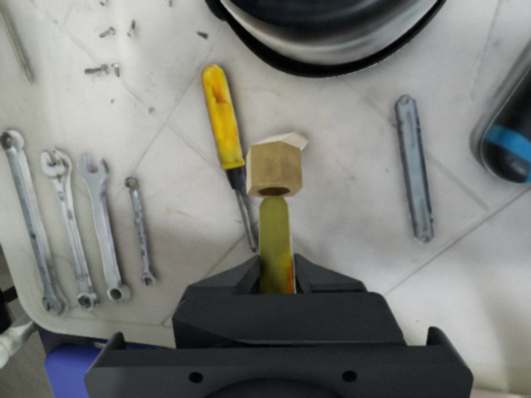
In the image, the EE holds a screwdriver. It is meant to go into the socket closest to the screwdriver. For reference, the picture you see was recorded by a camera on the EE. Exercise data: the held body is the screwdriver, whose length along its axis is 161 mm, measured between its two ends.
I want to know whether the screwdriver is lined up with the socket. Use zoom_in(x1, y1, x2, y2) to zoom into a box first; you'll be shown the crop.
zoom_in(200, 150, 350, 300)
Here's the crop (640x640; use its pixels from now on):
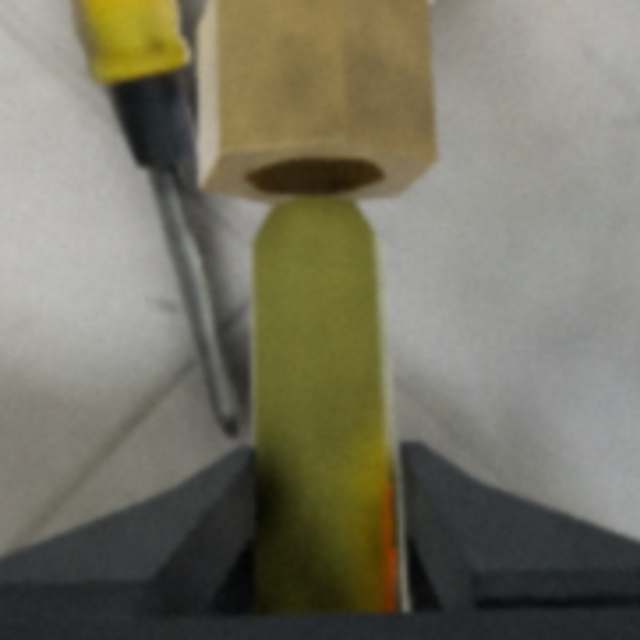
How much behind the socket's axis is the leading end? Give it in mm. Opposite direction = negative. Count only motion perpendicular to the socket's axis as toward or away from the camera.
-2.5
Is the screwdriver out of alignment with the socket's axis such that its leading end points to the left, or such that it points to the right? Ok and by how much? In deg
0°
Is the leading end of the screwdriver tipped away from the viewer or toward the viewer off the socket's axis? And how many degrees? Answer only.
5° away
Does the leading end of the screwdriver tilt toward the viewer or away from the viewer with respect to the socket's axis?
away
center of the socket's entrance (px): x=314, y=177
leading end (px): x=315, y=205
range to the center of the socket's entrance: 19.8 cm
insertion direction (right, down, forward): [-0.02, -0.97, 0.26]
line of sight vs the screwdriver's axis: 70°
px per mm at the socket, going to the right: 6.6
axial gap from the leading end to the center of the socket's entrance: 5.1 mm
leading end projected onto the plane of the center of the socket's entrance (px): x=314, y=172
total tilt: 5°
